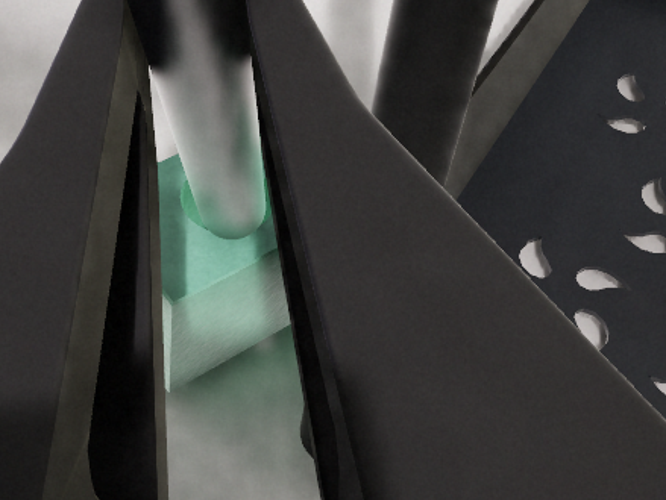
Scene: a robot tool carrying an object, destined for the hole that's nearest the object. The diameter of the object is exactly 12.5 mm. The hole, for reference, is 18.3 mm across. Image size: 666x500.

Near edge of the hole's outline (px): (224, 234)
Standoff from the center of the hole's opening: 0.36 cm
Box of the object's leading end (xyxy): [199, 175, 265, 240]
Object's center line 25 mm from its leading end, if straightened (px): (241, 112)
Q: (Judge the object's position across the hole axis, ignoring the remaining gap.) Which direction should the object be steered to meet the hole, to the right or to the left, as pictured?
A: It should be steered to the left.
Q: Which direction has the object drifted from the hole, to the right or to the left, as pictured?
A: It has drifted to the right.
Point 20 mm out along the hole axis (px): (233, 124)
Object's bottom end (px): (232, 207)
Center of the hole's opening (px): (227, 197)
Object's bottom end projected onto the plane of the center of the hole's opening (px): (231, 220)
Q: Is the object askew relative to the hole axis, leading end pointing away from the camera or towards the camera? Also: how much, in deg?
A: 27° away
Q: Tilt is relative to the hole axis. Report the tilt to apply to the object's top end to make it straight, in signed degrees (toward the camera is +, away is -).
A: -27°
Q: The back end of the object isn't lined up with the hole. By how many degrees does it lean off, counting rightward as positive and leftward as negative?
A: -4°
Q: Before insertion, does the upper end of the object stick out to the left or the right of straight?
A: left
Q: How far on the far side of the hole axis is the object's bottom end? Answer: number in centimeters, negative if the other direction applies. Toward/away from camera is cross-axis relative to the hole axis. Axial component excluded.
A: -0.56
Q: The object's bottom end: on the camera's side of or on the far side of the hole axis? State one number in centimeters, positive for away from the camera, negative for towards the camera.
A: -0.56
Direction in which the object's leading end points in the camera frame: [0.04, 0.35, 0.94]
